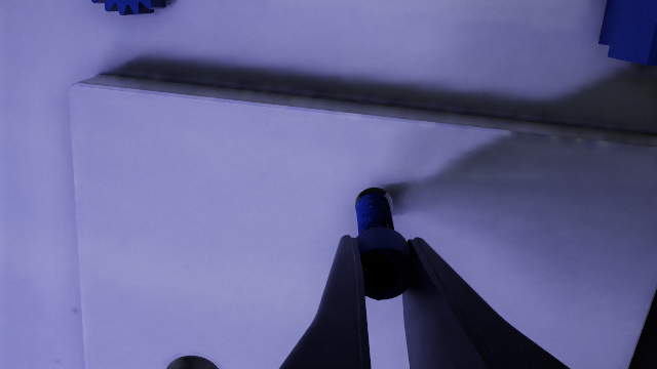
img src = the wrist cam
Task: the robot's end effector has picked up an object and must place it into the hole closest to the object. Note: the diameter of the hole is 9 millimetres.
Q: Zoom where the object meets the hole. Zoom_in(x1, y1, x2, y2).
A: zoom_in(290, 170, 420, 300)
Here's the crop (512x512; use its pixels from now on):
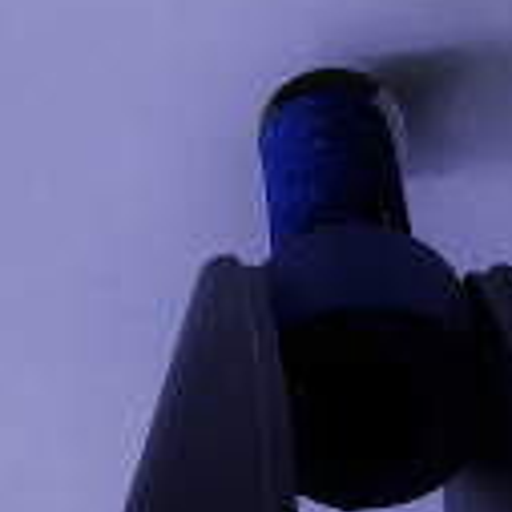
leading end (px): (326, 143)
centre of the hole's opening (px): (331, 136)
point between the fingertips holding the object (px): (340, 305)
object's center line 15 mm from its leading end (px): (342, 272)
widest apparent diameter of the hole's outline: 144 px
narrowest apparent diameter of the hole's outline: 131 px
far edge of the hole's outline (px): (340, 202)
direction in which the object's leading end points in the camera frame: [0.02, -0.44, 0.90]
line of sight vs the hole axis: 22°
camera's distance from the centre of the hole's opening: 13.1 cm
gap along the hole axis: 1 mm
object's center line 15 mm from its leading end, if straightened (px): (339, 243)
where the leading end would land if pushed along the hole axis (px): (325, 135)
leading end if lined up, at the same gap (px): (332, 145)
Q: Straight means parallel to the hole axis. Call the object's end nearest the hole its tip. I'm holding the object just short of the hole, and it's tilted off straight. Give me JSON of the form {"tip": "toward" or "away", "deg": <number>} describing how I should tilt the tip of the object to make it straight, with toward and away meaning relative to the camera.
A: {"tip": "away", "deg": 7}
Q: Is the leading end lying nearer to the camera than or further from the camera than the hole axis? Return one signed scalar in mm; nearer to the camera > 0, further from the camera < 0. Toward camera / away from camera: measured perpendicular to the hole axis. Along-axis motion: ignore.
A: 0
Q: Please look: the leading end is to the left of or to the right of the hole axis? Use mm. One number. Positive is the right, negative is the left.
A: 0
